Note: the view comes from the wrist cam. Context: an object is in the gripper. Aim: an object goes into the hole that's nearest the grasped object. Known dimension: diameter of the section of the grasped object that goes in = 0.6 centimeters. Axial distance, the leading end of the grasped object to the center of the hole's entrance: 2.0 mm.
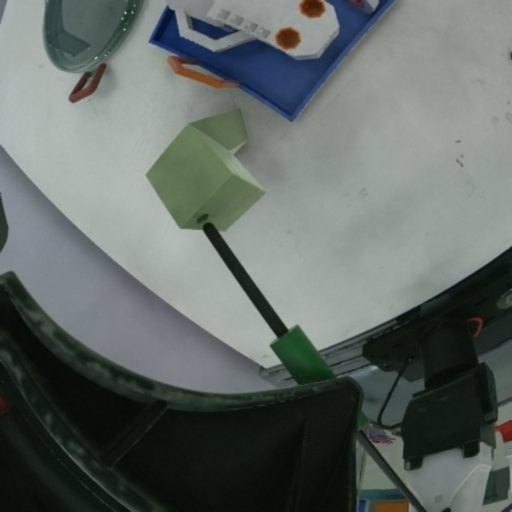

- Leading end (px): [205, 223]
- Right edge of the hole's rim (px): [208, 214]
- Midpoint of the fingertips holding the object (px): [322, 379]
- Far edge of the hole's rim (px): [204, 221]
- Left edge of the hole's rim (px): [196, 222]
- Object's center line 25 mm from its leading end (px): [234, 265]
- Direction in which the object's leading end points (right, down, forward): [-0.58, -0.79, 0.23]
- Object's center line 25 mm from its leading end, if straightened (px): [236, 265]
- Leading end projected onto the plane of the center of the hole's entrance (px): [203, 220]

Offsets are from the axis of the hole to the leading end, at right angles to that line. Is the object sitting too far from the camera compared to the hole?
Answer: Yes

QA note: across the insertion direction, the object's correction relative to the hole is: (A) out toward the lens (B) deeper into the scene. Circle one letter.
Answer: A

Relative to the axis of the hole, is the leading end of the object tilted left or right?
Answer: Right

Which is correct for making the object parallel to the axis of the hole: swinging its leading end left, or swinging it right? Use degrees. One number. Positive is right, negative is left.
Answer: -1.6

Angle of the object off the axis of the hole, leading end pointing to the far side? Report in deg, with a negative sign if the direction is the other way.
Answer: 2.7
